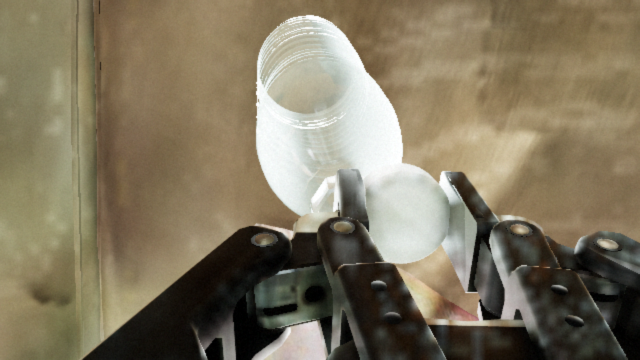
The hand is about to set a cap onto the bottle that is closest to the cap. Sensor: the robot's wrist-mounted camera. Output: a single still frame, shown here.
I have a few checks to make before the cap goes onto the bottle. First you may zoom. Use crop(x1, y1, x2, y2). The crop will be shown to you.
crop(260, 50, 540, 330)
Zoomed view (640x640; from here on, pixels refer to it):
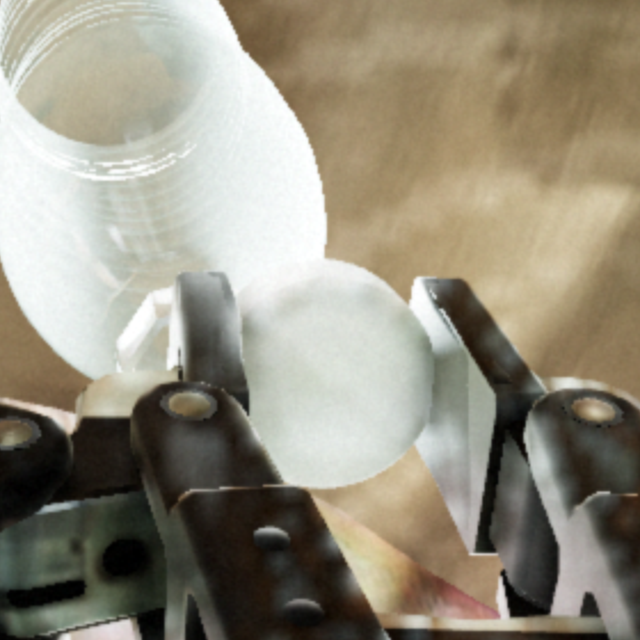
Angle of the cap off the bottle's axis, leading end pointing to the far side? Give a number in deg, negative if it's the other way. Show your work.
If it were straight, the cap would be seen about 33° from end-on
It's seen about 21° from end-on
Its back end leans 33 - 21 = 12° to the near side, so its leading end points to the far side
So: +12
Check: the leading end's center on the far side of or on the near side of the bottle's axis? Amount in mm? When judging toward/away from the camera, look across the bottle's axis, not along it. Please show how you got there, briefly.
Leading end at [313, 360], bottle at [205, 377]
Gap along the axis ≈ 6.1 mm
Pushed straight on, it lands at [303, 339]
Its miss has a component of 3.9 px to the near side
Scale that way ≈ 5.84 px/mm
Offset = 3.9 / 5.84 = 0.7 mm
So: near side, 0.7 mm
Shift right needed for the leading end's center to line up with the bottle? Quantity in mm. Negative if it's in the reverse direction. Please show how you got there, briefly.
Leading end at [313, 360], bottle at [205, 377]
Gap along the axis ≈ 6.1 mm
Pushed straight on, it lands at [303, 339]
Its miss has a component of 105.5 px right
Scale that way ≈ 6.89 px/mm
Offset = 105.5 / 6.89 = 15.3 mm
So: -15.3
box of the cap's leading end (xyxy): [208, 258, 417, 458]
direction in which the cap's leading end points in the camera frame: [-0.03, -0.26, 0.97]
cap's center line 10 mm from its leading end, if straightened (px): [329, 398]
